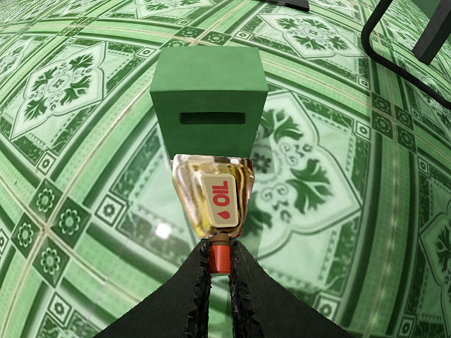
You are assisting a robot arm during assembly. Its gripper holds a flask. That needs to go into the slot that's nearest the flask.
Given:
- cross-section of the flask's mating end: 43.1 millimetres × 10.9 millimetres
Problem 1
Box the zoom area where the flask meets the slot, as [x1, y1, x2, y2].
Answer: [50, 50, 300, 300]
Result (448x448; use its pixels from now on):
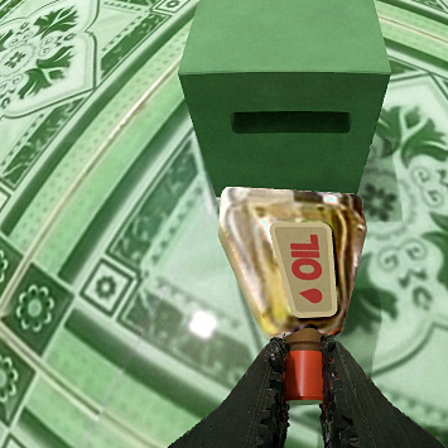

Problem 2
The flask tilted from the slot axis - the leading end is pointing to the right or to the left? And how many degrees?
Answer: 4° left

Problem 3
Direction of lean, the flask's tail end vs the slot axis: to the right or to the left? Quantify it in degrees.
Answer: 4° right

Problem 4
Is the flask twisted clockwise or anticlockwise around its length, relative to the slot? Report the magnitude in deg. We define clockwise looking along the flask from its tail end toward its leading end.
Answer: 11° clockwise

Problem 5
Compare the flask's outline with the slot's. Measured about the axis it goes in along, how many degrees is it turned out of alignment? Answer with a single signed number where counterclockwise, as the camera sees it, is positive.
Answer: -11 degrees

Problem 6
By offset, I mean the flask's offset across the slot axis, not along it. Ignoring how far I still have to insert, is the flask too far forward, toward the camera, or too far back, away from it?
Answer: It's too far forward.

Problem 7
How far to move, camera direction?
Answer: 7.9 mm away from the camera.

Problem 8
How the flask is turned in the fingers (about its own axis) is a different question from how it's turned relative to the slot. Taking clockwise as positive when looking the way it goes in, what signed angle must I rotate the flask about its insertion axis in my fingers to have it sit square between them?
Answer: -12°

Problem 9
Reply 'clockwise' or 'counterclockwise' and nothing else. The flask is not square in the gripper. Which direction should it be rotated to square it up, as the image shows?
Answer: counterclockwise

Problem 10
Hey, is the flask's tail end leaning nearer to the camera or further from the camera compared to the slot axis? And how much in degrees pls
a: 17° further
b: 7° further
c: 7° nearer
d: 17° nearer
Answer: c

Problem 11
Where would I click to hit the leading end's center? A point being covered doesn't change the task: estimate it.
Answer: [291, 197]

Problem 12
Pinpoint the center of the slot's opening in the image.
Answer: [291, 122]

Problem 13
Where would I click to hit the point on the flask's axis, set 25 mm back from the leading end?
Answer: [298, 272]

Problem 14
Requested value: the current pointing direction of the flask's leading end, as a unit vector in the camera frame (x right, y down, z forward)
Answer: [-0.11, -0.83, 0.55]

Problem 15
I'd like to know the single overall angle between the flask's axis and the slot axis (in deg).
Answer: 8
